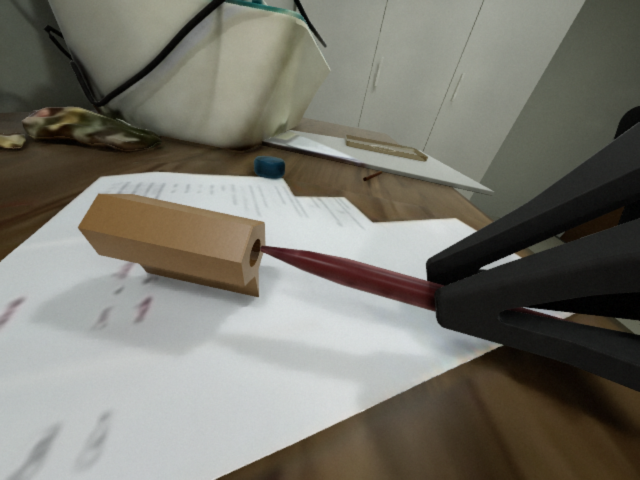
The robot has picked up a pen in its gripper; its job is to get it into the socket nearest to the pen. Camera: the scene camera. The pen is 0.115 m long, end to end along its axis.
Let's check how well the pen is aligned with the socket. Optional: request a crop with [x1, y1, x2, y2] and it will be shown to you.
[210, 170, 350, 310]
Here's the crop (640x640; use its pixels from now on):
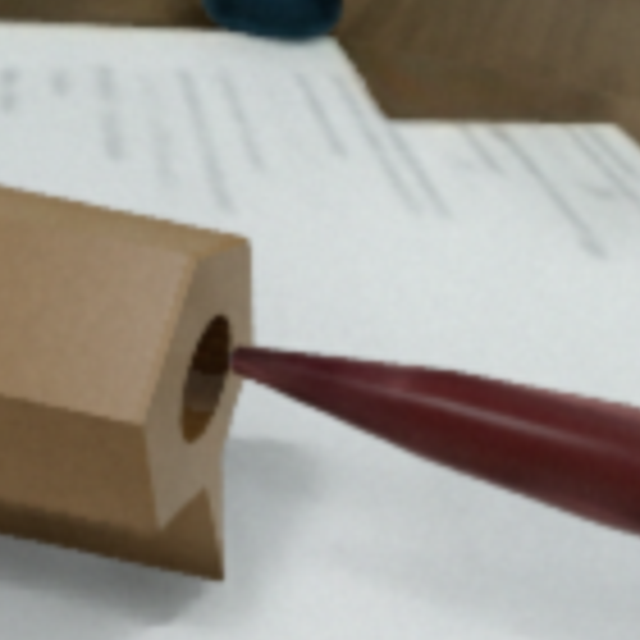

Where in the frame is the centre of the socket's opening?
(207, 378)

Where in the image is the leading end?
(227, 355)

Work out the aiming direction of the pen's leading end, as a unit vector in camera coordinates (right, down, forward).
[-0.96, -0.27, 0.01]

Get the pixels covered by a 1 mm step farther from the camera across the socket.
3.8

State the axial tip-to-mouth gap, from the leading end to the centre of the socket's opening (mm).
2

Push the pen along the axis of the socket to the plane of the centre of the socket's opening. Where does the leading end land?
(195, 348)

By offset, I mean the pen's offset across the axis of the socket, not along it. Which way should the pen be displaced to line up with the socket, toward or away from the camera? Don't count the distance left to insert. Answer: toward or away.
away

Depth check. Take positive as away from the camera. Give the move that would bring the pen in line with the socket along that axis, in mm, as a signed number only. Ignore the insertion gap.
+5

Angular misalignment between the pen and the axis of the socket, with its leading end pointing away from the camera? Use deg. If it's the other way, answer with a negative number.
-1

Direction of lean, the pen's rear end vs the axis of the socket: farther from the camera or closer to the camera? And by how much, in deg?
1° farther

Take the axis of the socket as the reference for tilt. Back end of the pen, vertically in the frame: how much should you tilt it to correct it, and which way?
4°, up

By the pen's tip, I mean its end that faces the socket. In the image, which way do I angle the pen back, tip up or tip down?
Tip down
